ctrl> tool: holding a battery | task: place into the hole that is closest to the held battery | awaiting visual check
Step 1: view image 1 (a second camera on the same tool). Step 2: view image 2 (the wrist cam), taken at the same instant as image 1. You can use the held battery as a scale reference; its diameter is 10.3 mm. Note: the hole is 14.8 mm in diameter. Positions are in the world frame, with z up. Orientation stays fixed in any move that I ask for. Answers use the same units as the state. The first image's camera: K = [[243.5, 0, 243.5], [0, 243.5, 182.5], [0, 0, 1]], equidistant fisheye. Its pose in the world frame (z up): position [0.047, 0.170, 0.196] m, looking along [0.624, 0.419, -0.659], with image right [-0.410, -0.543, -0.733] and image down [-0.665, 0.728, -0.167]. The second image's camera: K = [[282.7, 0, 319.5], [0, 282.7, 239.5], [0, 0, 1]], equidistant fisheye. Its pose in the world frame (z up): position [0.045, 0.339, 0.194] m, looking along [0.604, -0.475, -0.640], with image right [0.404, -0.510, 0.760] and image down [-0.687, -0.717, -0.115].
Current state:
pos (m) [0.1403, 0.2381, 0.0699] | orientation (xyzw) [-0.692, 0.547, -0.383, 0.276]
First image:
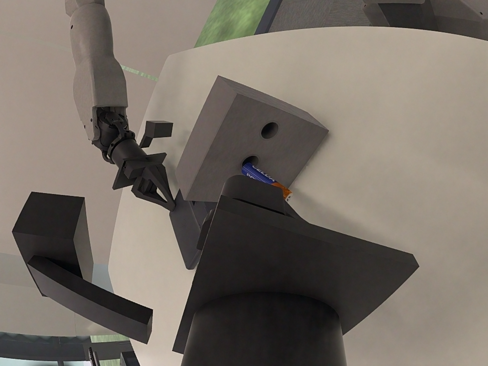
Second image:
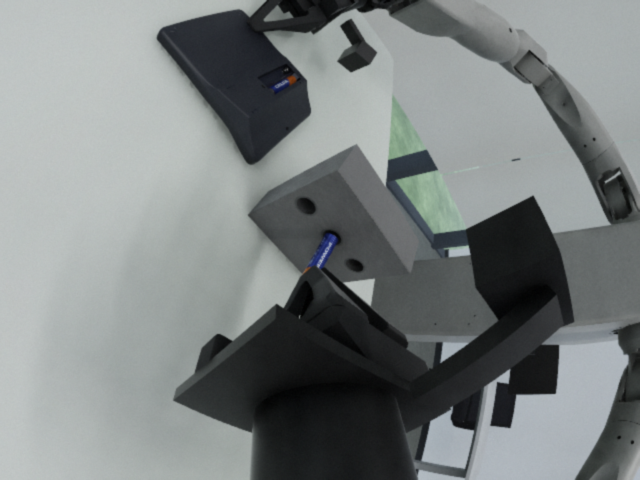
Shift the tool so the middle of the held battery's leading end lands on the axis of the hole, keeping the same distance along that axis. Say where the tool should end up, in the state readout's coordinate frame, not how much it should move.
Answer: [0.1403, 0.2345, 0.0657]
